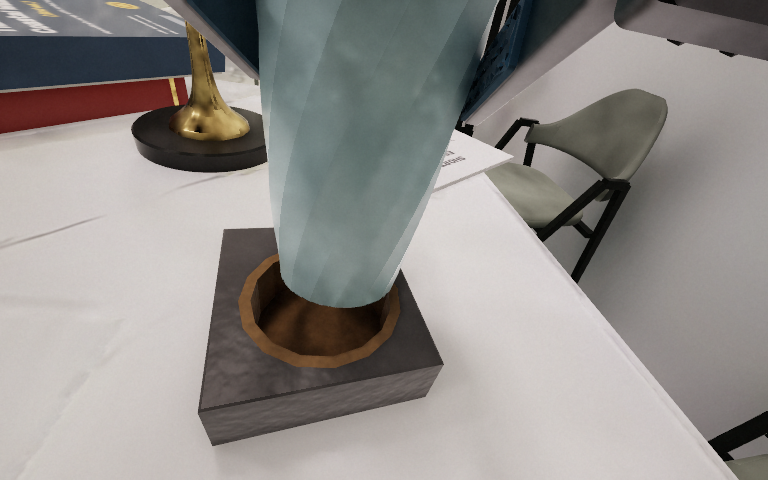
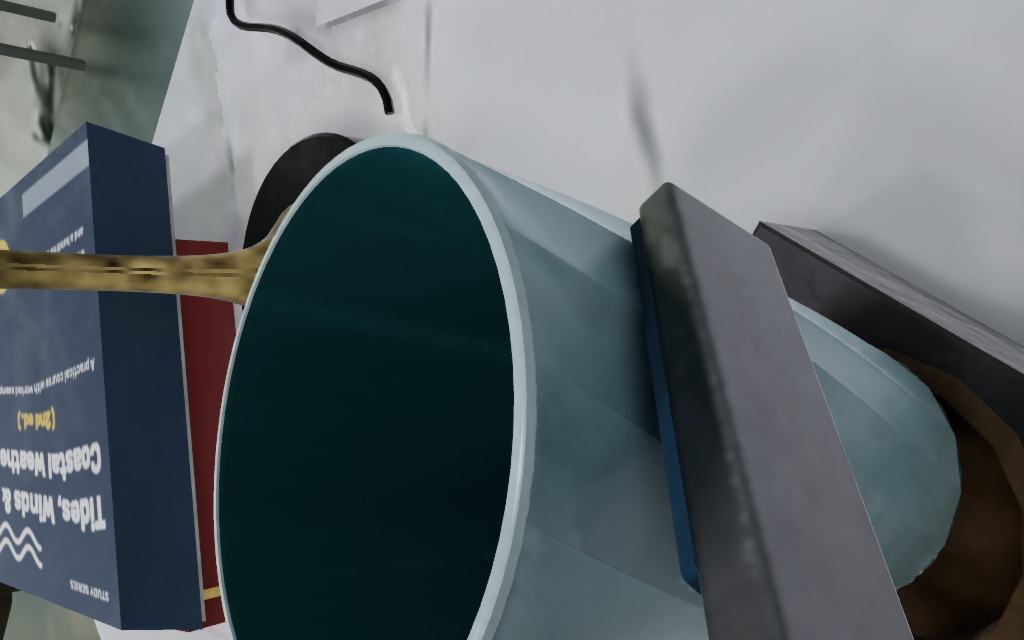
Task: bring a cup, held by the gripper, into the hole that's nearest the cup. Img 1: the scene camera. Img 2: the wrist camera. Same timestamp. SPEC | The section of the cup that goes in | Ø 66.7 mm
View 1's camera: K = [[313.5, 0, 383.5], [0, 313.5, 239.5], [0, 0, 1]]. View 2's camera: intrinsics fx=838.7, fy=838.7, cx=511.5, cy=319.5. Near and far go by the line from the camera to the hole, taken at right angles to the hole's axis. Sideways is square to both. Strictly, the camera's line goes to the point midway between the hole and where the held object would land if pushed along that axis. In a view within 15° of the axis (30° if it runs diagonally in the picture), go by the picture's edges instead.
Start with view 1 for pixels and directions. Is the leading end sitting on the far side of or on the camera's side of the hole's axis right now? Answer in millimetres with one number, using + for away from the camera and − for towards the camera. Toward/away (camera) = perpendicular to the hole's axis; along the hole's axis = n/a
10.5
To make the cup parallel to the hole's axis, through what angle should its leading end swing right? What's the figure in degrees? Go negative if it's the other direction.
1
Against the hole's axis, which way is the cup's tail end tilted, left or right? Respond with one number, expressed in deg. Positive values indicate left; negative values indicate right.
-1
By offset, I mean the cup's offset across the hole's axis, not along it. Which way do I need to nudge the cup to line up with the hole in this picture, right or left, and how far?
Left, 6.3 mm
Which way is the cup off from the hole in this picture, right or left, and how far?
Right, 6.3 mm
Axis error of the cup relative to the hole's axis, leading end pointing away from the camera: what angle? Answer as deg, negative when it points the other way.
-11
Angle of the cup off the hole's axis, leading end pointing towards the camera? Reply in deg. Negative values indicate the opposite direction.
11
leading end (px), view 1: (338,270)
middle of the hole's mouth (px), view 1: (323,294)
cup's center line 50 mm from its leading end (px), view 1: (351,179)
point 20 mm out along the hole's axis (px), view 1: (326,266)
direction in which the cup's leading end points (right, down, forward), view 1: [-0.19, 0.87, 0.45]
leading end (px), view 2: (829,468)
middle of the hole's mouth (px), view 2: (855,516)
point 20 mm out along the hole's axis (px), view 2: (817,532)
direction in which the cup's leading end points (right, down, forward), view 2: [0.77, 0.15, 0.62]
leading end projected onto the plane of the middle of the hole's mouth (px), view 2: (842,464)
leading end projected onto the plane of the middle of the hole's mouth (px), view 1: (337,280)
